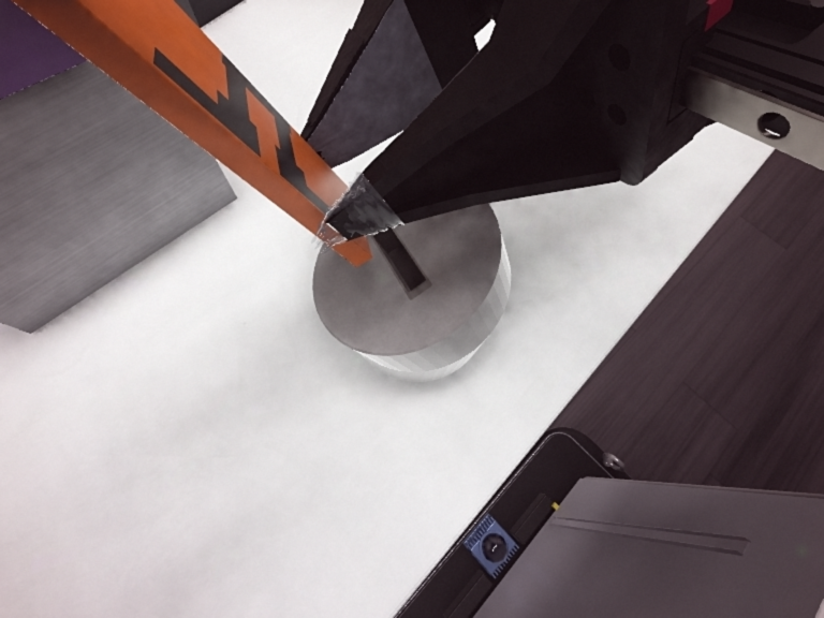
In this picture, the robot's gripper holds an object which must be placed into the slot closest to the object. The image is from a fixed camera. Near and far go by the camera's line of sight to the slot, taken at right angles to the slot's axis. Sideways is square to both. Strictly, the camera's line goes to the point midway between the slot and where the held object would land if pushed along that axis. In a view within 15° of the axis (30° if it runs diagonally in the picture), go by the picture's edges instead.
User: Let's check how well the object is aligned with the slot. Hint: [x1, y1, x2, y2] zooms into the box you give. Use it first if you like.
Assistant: [40, 0, 460, 420]
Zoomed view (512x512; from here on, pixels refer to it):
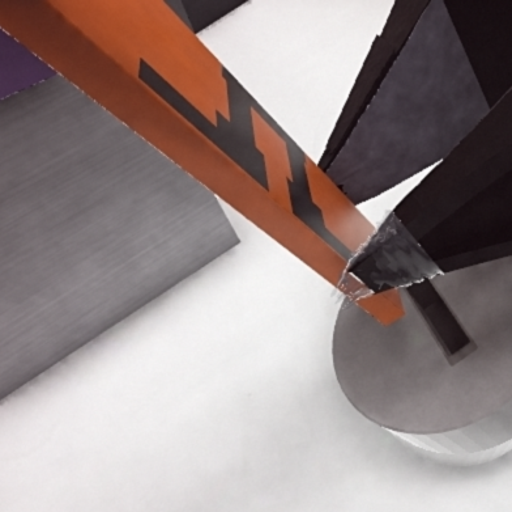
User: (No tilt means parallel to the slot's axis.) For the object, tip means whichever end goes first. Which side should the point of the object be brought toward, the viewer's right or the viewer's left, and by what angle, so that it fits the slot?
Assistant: The viewer's left, 4°
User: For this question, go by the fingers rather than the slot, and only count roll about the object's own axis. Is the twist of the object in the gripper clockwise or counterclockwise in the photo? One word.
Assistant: clockwise
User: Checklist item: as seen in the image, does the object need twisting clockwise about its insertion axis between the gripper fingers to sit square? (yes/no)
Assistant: No
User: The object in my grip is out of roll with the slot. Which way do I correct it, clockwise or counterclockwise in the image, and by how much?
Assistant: Counterclockwise, by 11°.
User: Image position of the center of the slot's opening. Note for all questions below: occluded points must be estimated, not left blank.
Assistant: (436, 313)
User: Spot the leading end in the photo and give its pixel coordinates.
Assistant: (383, 277)
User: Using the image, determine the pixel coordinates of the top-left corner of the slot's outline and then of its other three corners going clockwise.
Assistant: (405, 288), (425, 274), (470, 341), (448, 357)
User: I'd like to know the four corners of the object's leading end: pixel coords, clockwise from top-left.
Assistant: (362, 244), (380, 232), (406, 315), (385, 327)
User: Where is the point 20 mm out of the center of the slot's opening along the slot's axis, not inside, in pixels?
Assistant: (410, 281)
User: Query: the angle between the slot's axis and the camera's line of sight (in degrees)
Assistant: 39
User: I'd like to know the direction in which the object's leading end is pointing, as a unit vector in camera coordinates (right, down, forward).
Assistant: [0.43, 0.34, 0.84]
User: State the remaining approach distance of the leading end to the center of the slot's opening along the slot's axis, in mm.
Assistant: 27.6 mm
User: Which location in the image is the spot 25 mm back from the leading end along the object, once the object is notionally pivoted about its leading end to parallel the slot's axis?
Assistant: (333, 221)
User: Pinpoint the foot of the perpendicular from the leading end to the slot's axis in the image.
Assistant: (399, 267)
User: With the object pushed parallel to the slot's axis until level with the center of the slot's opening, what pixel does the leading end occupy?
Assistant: (422, 321)
